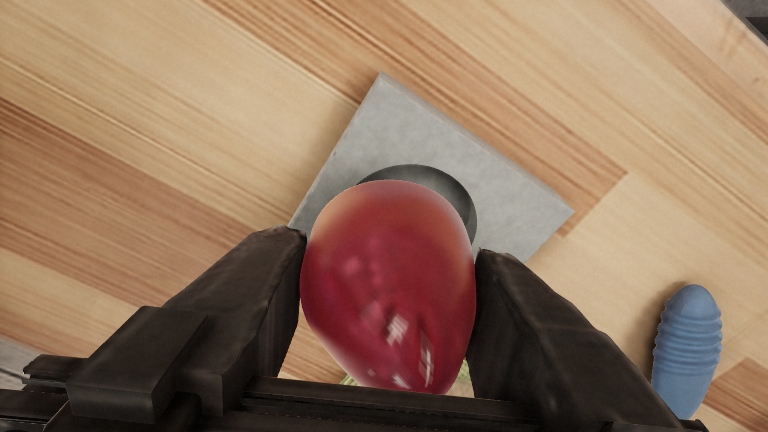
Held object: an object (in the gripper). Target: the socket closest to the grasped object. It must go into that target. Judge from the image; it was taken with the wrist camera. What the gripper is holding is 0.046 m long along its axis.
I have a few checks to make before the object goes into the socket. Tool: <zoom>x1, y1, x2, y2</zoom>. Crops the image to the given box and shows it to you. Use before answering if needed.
<zoom>190, 22, 600, 432</zoom>
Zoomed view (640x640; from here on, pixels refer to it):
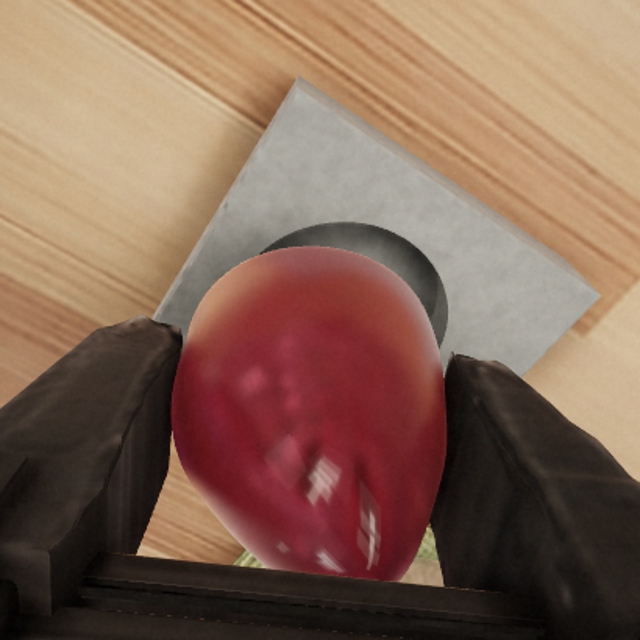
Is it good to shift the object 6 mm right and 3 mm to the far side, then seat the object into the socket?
Yes. It's already straight, so go ahead.
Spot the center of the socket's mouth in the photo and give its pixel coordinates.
(338, 323)
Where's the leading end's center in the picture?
(309, 356)
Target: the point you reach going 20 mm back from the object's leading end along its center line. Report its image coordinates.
(307, 430)
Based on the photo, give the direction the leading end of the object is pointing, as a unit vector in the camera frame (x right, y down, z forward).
[0.02, -0.45, 0.89]
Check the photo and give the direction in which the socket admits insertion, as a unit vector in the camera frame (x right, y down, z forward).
[0.02, -0.44, 0.90]
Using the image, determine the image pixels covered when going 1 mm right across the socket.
5.0
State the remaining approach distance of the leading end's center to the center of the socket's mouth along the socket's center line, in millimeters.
17 mm
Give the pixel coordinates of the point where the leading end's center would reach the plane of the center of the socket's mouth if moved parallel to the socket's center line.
(310, 312)
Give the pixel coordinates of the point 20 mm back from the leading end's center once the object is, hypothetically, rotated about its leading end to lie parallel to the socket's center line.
(309, 429)
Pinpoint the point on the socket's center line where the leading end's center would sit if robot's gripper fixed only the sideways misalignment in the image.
(342, 369)
